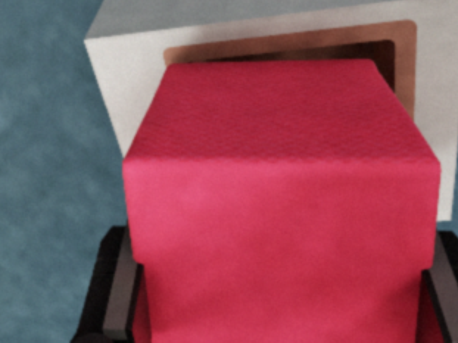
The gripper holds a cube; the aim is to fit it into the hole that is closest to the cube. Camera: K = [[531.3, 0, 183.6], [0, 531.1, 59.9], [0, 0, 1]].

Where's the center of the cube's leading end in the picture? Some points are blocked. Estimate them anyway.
(269, 150)

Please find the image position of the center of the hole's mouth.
(294, 131)

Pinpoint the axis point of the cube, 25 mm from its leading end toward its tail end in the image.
(271, 187)

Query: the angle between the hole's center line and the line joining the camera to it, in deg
40

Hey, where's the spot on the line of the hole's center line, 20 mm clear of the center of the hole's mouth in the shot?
(299, 169)

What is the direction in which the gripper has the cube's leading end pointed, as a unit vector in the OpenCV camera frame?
[0.12, -0.32, 0.94]

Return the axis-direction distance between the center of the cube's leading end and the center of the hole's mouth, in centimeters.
0.94

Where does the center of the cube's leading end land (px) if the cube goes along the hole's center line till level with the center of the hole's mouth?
(268, 133)

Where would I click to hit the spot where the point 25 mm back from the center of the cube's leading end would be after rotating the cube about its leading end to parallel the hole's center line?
(271, 202)

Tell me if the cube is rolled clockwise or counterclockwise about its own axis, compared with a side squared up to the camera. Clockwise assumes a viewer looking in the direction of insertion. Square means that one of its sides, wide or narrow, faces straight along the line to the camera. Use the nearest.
Clockwise

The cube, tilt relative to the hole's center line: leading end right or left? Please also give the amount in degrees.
1° left

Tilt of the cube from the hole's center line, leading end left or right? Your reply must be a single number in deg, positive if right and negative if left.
-1

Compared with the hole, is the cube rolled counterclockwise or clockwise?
Clockwise

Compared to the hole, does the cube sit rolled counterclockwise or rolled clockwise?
Clockwise

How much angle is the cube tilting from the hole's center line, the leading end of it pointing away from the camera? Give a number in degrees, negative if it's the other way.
14

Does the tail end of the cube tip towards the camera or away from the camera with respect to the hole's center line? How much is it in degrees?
14° towards

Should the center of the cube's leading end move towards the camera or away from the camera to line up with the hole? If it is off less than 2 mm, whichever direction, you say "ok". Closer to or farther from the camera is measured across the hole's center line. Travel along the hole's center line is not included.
ok

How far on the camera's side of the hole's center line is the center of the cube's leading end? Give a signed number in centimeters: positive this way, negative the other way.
0.00
